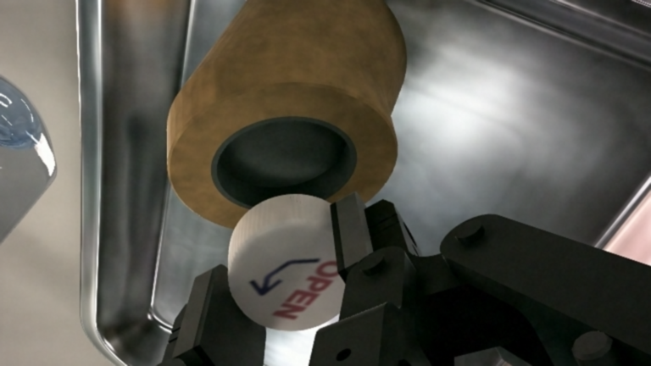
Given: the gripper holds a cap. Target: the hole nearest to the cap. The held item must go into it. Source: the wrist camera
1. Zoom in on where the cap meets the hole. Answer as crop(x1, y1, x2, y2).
crop(90, 20, 360, 290)
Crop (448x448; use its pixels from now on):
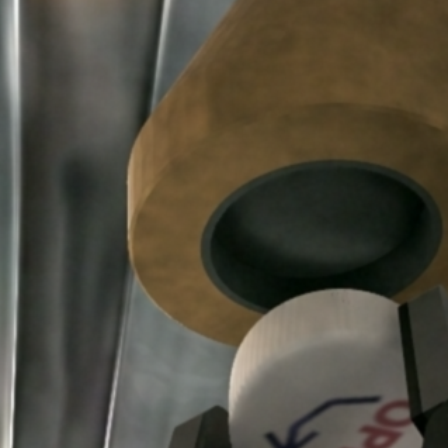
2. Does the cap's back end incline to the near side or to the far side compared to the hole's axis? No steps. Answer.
near side
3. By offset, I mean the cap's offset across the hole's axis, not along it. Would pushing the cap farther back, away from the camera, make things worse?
Yes
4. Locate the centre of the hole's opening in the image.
(323, 245)
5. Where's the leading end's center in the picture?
(336, 384)
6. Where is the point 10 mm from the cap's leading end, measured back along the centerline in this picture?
(340, 421)
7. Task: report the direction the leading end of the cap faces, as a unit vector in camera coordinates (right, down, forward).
[-0.09, -0.45, 0.89]
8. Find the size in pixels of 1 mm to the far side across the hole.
4.3
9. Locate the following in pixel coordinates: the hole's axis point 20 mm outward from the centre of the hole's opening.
(337, 355)
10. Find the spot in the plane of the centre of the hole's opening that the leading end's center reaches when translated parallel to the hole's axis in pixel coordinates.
(325, 297)
